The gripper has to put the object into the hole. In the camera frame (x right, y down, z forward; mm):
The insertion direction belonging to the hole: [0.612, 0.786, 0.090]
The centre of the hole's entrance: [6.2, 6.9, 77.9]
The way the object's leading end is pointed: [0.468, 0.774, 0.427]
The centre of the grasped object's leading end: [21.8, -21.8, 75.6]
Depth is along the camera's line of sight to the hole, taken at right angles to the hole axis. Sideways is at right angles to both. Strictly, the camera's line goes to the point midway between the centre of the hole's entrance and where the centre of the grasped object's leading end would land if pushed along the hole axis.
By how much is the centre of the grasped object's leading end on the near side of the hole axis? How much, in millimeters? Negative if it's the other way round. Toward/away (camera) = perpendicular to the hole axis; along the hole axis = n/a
-4.9
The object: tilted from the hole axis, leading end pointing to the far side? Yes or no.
yes
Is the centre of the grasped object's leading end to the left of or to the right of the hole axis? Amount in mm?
right, 29.6 mm
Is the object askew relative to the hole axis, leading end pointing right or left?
left
